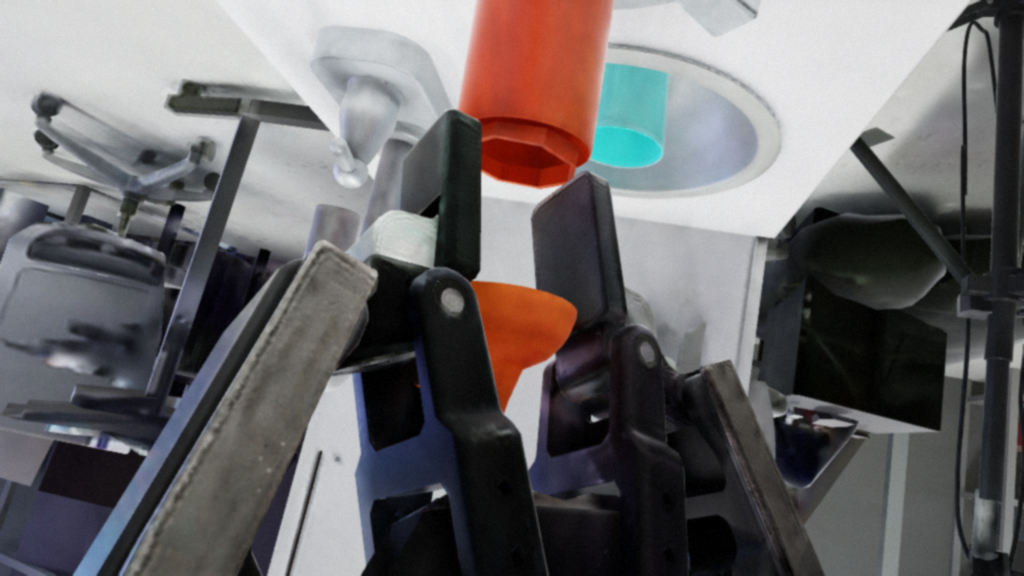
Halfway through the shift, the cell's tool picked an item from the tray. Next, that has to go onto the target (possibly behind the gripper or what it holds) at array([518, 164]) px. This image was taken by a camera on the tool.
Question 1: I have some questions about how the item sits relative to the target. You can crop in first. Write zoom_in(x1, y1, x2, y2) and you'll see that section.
zoom_in(350, 10, 770, 430)
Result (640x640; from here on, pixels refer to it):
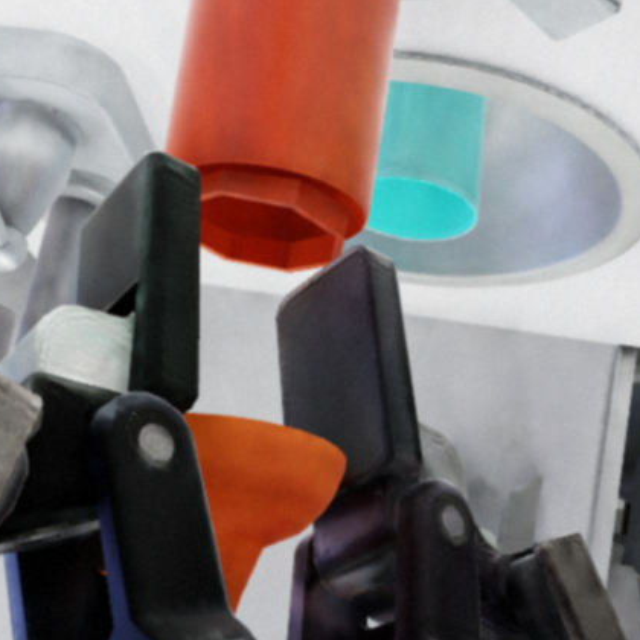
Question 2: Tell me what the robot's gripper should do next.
Tilt the item's back end 5 degrees left and 6 degrees away from the camera, pivoting on its leading end. Shift the item 12.6 mm away from the camera. Then slide it straight on.
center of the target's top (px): [257, 235]
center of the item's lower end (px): [219, 448]
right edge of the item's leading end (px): [344, 465]
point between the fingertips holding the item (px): [242, 237]
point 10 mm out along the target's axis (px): [244, 293]
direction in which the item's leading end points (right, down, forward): [0.11, -0.95, 0.31]
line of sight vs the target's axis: 68 degrees
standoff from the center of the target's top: 37.3 mm
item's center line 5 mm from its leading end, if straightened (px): [212, 483]
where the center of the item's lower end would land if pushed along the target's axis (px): [273, 204]
